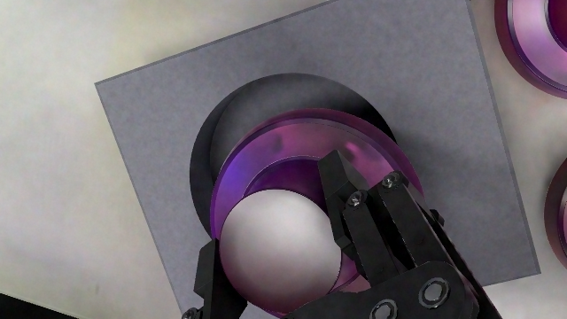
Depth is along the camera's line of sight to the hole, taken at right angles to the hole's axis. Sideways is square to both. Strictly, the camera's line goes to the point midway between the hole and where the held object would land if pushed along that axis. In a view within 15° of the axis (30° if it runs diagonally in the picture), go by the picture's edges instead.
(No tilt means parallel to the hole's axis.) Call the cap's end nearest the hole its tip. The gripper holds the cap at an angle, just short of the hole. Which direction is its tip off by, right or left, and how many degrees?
Right, 8.9 degrees
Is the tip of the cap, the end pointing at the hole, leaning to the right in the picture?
Yes
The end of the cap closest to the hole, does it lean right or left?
It leans right.
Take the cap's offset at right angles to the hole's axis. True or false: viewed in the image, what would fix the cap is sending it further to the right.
False
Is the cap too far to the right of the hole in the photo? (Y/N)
Y
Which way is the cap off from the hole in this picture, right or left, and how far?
Right, 12 mm
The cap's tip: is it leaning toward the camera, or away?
away
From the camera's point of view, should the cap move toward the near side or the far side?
Toward the near side.
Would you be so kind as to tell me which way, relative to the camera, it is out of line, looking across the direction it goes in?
Away from the camera
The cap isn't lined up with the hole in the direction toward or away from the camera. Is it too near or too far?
Too far
